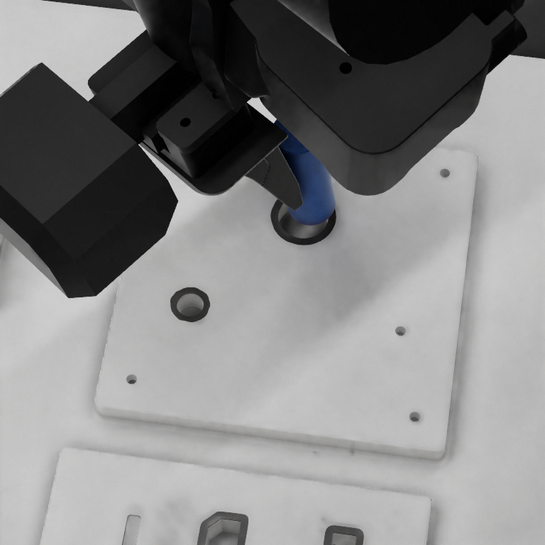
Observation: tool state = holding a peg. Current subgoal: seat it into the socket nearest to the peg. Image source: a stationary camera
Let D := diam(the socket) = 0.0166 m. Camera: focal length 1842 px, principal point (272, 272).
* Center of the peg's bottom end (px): (311, 204)
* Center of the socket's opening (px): (303, 216)
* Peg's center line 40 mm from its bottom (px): (298, 147)
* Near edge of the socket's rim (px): (303, 238)
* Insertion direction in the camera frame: [0.01, 0.47, 0.88]
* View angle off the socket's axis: 29.9°
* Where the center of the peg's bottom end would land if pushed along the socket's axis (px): (311, 207)
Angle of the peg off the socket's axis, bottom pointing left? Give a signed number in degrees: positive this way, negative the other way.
-6.3
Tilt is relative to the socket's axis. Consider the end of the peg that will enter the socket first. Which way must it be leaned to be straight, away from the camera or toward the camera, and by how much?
Toward the camera, 4.0°
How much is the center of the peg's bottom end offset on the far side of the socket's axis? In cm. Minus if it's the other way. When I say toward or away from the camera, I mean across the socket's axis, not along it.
0.34
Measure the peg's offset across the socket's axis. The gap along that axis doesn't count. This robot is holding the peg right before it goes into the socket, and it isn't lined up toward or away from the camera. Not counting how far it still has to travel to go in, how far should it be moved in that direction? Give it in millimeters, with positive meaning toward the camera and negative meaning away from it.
+3.4 mm
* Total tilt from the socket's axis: 7.4°
